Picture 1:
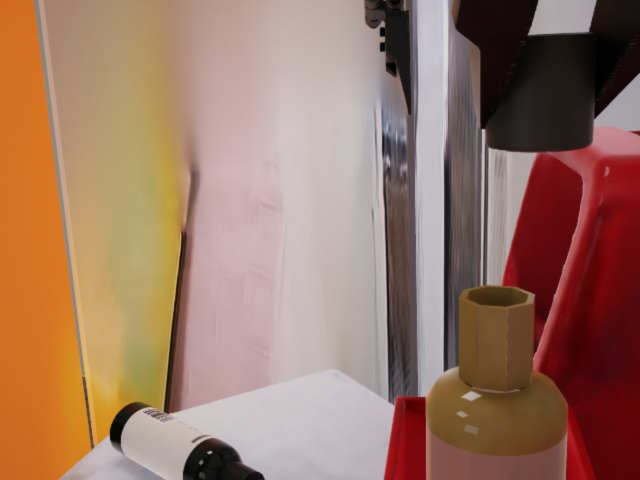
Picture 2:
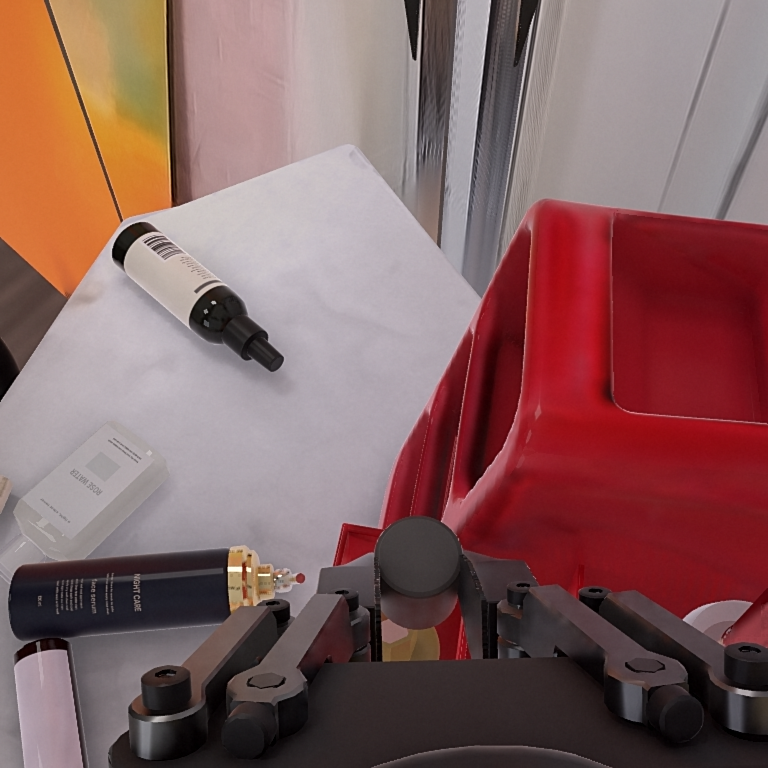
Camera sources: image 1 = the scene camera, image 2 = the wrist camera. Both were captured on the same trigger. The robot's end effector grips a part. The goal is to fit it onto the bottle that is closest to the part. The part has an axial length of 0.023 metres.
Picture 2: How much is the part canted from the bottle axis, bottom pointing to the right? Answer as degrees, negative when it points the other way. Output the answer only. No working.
0

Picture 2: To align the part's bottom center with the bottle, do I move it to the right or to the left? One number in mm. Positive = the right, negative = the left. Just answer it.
-7.5

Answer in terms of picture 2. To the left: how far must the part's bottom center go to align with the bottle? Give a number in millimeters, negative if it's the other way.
7.5

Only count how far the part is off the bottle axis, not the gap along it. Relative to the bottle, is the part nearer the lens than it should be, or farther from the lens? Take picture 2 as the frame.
Nearer

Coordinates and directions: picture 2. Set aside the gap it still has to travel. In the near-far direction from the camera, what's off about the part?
It's too near the camera.
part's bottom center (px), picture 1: x=538, y=146
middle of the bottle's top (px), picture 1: x=496, y=296
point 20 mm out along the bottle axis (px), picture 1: x=497, y=211
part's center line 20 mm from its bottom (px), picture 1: x=540, y=49
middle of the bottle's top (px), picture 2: x=388, y=619
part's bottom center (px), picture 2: x=416, y=590
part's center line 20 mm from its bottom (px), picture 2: x=418, y=559
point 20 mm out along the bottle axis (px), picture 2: x=388, y=594
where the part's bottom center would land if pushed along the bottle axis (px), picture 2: x=413, y=635
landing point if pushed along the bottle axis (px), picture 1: x=534, y=301
